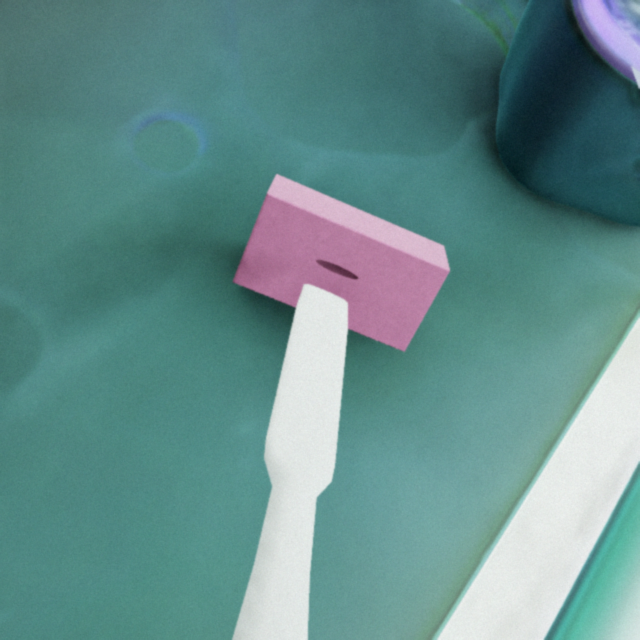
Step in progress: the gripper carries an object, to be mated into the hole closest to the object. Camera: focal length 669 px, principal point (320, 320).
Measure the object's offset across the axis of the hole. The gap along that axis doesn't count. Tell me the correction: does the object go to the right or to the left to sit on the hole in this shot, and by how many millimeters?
To the right, 2.9 millimeters
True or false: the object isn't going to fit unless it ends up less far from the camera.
False
